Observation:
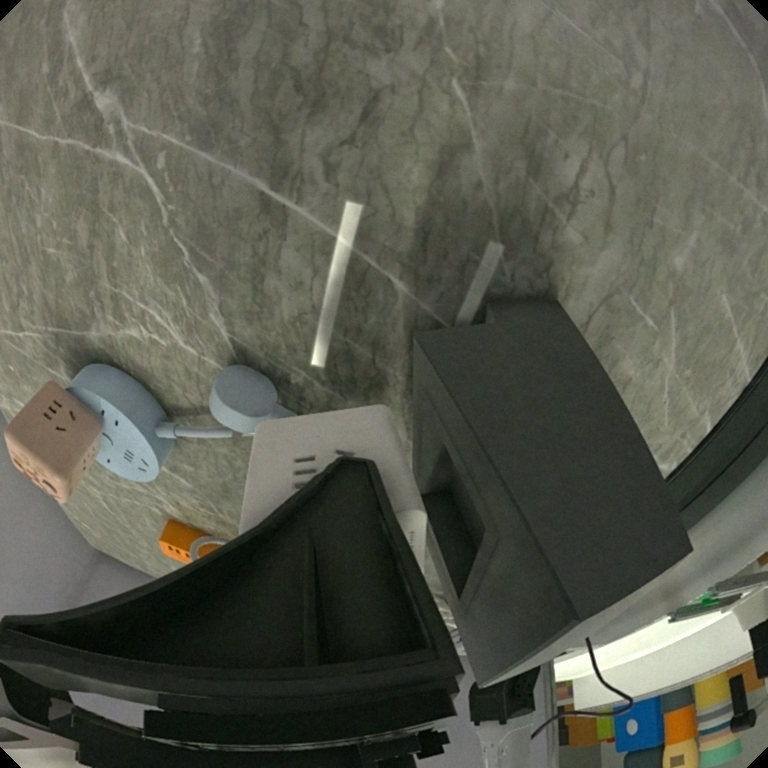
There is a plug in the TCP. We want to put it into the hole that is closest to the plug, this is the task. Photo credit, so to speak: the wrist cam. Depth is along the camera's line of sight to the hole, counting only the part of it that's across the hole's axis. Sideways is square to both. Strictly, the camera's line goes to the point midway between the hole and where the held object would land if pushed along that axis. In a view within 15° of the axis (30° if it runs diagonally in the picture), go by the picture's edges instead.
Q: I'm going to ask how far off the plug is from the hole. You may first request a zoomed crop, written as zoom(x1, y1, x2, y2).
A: zoom(270, 350, 620, 700)
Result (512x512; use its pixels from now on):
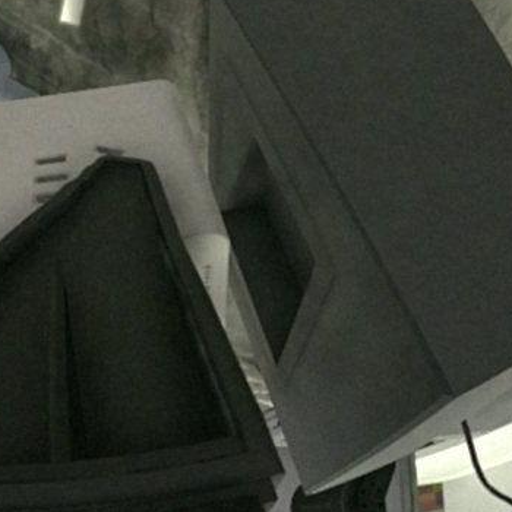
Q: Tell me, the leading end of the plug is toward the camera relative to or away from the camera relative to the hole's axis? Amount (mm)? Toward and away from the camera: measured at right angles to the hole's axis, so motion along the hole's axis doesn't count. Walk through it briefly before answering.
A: Leading end at (201, 217), hole at (253, 231)
Gap along the axis ≈ 11.8 mm
Pushed straight in, it lands at (241, 208)
Its miss has a component of 6.9 px away from the camera
Scale that way ≈ 0.87 px/mm
Offset = 6.9 / 0.87 = 7.9 mm
Answer: away, 7.9 mm
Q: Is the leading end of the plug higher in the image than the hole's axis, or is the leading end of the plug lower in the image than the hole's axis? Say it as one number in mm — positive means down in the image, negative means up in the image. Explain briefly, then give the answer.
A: Leading end at (201, 217), hole at (253, 231)
Gap along the axis ≈ 11.8 mm
Pushed straight in, it lands at (241, 208)
Its miss has a component of 25.0 px up in the image
Scale that way ≈ 3.53 px/mm
Offset = 25.0 / 3.53 = 7.1 mm
Answer: -7.1
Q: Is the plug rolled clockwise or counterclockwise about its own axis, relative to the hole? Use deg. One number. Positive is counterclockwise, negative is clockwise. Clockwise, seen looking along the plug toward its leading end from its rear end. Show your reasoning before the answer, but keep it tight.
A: Across its leading end, its midline runs from (180, 150) to (227, 301)
Matched to the hole, that would run from (180, 145) to (227, 306)
So it's rolled about 5° counterclockwise
Answer: +5
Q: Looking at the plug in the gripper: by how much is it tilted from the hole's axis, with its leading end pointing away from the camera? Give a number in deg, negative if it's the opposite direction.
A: -1
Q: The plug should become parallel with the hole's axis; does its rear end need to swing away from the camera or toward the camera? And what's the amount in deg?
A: toward, 1 degree
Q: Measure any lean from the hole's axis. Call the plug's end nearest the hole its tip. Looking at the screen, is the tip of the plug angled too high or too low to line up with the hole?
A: Too low
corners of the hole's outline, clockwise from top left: (224, 76), (315, 261), (276, 367), (218, 212)
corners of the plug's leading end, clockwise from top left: (176, 80), (231, 234), (224, 349), (184, 207)
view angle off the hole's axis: 76 degrees
